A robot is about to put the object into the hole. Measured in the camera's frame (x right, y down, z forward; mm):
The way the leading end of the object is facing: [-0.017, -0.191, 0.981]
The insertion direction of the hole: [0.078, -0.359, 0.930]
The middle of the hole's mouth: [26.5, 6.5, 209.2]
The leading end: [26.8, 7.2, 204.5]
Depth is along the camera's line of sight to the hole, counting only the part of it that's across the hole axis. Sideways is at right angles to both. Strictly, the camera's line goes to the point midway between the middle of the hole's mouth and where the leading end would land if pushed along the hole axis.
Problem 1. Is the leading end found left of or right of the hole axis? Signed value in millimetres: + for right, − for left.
0.8

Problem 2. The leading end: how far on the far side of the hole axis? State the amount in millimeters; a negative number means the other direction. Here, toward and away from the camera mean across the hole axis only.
-1.0

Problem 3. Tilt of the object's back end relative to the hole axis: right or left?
Right

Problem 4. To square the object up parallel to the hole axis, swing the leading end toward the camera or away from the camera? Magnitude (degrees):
Toward, 9°
